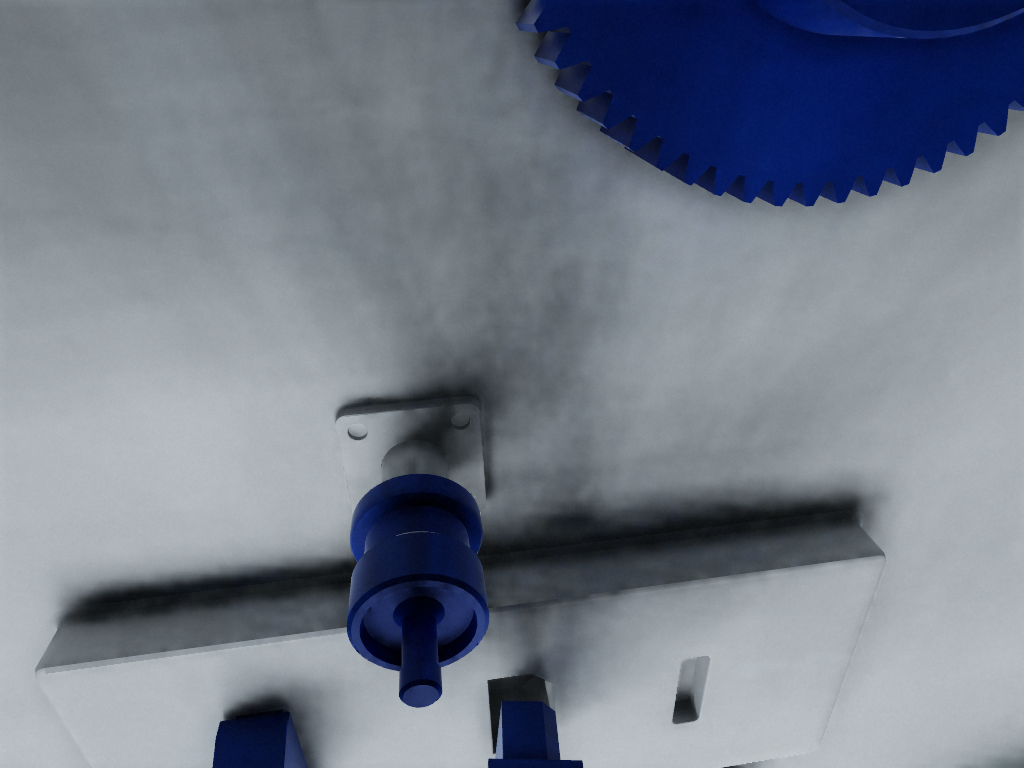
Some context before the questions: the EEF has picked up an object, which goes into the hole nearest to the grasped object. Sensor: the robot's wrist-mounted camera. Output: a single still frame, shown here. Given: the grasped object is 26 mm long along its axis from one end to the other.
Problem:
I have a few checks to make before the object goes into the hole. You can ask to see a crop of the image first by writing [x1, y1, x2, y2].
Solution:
[410, 598, 580, 768]
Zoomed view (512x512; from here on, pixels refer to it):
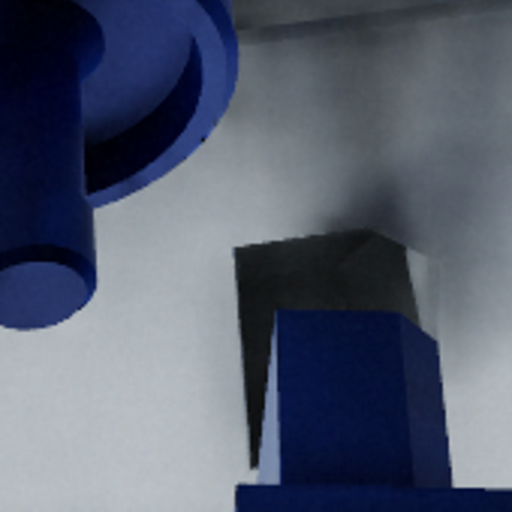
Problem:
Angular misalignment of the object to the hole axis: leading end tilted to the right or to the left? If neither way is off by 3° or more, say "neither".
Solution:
Right
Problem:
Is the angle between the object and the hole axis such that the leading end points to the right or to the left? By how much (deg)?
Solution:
Right, 6°
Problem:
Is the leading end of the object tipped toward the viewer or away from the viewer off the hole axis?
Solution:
Away
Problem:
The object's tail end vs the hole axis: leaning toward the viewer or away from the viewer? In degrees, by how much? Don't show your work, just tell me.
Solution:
Toward, 5°
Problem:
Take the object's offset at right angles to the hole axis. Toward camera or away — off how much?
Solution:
1 mm away from the camera.
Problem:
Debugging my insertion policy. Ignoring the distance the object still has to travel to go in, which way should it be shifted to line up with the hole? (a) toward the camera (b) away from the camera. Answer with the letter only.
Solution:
a
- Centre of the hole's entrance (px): (333, 349)
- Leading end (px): (343, 425)
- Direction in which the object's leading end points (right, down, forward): [-0.03, -0.43, 0.90]
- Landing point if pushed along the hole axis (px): (332, 356)
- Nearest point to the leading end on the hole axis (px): (344, 418)
